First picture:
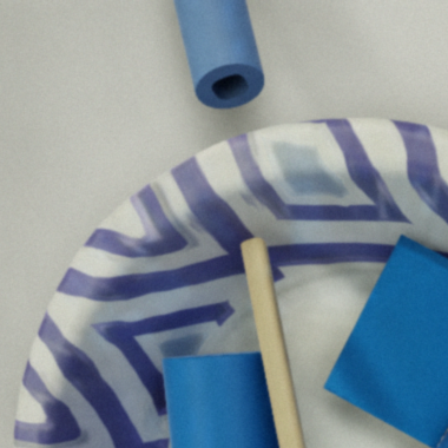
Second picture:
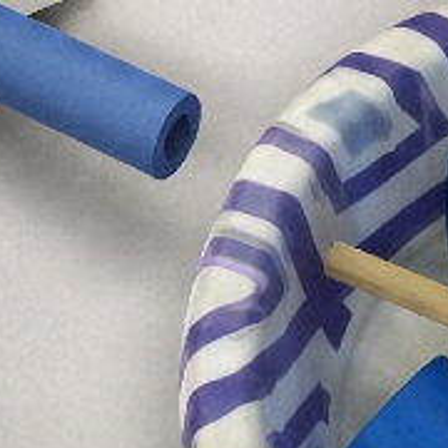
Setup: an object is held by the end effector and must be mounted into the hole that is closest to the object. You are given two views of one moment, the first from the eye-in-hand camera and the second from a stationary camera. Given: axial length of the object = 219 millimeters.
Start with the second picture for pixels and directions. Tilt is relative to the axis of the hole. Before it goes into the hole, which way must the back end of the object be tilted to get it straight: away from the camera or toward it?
The back end must be tilted 6.2° away from the camera.
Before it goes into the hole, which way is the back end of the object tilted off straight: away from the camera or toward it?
The back end is tilted 6.2° toward the camera.
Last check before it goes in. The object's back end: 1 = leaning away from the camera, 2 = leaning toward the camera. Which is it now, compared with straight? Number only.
2
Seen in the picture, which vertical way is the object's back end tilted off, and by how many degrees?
Up, 2.7°
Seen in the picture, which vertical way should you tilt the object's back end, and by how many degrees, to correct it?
Down, 2.7°
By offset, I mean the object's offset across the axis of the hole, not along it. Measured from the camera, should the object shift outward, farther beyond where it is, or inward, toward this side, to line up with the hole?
Inward
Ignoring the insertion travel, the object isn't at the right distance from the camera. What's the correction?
Bring it closer to the camera.
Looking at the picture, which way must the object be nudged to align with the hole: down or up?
Up
